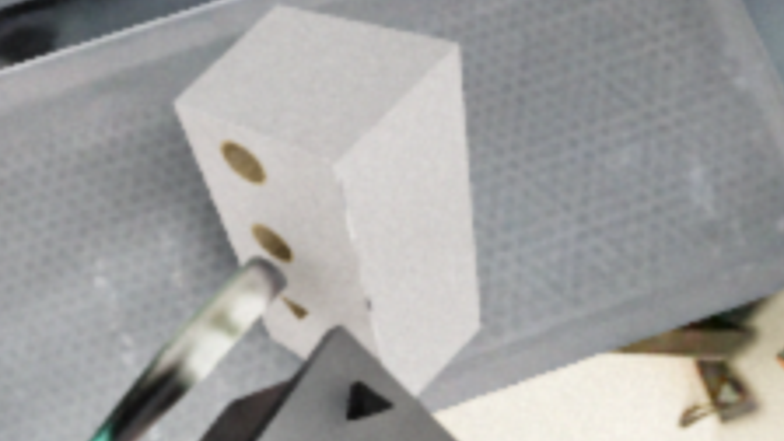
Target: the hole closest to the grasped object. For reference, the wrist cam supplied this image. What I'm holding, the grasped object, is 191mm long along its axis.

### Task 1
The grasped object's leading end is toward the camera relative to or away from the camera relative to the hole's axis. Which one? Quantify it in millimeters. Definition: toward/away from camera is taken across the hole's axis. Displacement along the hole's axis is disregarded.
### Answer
Can't tell exactly from this view: probably between 6.0 mm toward and 4.0 mm away. A closer look or another angle would help.
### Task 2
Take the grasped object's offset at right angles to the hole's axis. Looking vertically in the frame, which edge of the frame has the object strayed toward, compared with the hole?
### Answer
The bottom edge
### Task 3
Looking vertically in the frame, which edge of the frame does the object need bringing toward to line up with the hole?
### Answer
The top edge
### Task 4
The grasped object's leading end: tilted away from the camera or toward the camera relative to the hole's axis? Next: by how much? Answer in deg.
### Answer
Away, 8°
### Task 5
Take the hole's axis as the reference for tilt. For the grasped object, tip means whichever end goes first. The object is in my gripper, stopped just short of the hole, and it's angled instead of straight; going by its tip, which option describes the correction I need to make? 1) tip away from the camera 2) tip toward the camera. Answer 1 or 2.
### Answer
2
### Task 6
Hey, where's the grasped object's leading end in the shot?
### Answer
[268, 272]
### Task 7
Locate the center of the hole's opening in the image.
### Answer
[271, 243]
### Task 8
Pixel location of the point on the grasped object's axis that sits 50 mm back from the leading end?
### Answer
[126, 416]
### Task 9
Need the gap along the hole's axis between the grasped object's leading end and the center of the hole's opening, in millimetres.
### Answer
7.5 mm
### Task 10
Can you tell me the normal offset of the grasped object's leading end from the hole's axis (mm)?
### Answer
5.5 mm
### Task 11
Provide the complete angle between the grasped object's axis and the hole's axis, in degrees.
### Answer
8°
